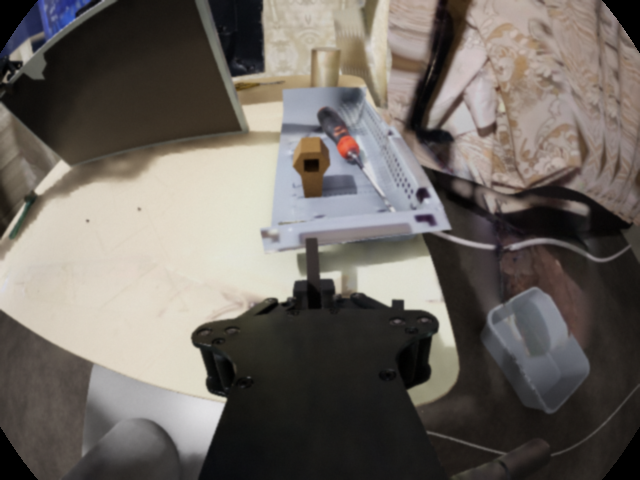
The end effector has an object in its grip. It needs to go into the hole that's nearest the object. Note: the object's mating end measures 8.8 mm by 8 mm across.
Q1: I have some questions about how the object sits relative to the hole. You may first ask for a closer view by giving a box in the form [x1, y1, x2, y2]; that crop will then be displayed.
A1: [210, 120, 390, 300]
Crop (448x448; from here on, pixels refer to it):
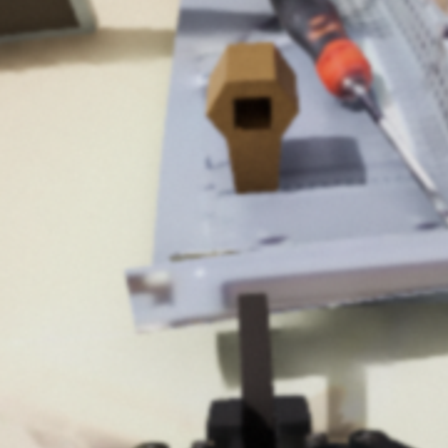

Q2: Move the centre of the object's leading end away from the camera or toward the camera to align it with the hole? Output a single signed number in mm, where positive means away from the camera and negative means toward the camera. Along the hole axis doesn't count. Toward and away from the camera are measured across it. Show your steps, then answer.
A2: Leading end at [253, 301], hole at [252, 114]
Gap along the axis ≈ 81.0 mm
Pushed straight in, it lands at [251, 123]
Its miss has a component of 9.3 px away from the camera
Scale that way ≈ 2.3 px/mm
Offset = 9.3 / 2.3 = 4.0 mm
Answer: -4.0

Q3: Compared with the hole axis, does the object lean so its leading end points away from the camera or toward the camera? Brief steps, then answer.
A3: If it were straight, the object would be seen about 51° from end-on
It's seen about 60° from end-on
Its rear end leans 60 - 51 = 9° away from the camera, so its leading end points toward the camera
Answer: Toward

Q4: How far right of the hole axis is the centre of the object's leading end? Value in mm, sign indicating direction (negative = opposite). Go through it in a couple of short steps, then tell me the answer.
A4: Leading end at [253, 301], hole at [252, 114]
Gap along the axis ≈ 81.0 mm
Pushed straight in, it lands at [251, 123]
Its miss has a component of 0.9 px left
Scale that way ≈ 2.83 px/mm
Offset = 0.9 / 2.83 = 0.3 mm
Answer: -0.3

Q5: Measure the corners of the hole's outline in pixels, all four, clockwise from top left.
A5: [232, 98], [270, 96], [271, 129], [234, 130]

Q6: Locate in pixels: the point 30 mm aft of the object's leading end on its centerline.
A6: [257, 408]

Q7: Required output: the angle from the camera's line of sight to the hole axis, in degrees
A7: 34 degrees

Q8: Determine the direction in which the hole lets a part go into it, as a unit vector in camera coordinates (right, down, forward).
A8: [-0.03, -0.78, 0.63]
